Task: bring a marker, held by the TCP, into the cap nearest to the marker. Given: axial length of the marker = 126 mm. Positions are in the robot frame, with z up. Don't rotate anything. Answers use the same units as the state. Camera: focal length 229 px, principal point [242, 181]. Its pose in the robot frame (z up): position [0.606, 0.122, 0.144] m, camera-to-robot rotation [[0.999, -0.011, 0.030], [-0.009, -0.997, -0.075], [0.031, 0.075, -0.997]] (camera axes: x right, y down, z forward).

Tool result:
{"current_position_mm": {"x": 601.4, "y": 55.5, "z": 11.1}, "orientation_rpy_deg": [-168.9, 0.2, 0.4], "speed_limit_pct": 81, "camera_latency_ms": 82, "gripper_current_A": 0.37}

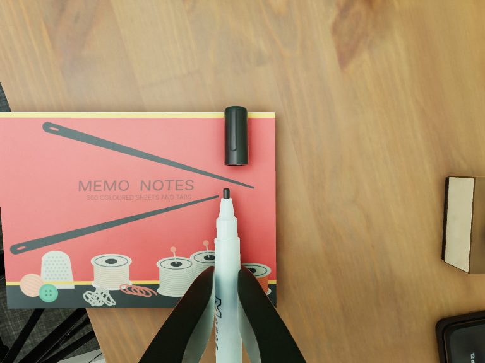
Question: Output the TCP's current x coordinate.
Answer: 601.4
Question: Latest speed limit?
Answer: 81%
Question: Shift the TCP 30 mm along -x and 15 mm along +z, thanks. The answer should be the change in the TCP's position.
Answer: {"x": -30.0, "y": 0.0, "z": 15.0}
